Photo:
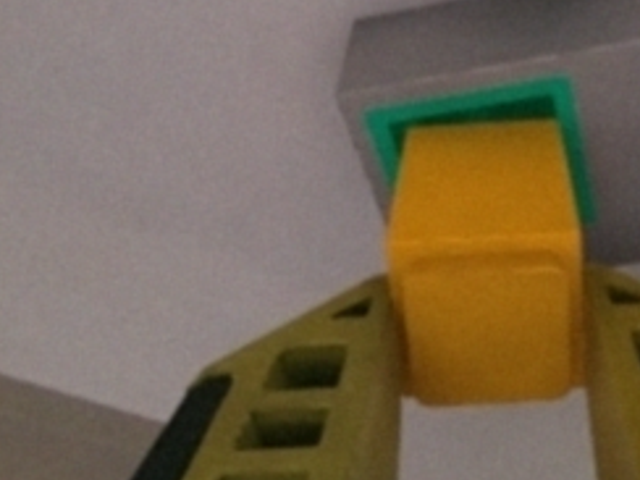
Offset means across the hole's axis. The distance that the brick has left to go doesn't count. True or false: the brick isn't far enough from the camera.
False
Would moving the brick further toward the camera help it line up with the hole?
Yes
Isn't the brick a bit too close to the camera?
No
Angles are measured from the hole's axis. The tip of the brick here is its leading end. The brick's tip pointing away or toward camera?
away
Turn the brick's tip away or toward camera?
toward
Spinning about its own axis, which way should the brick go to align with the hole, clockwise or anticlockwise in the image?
It should go anticlockwise.
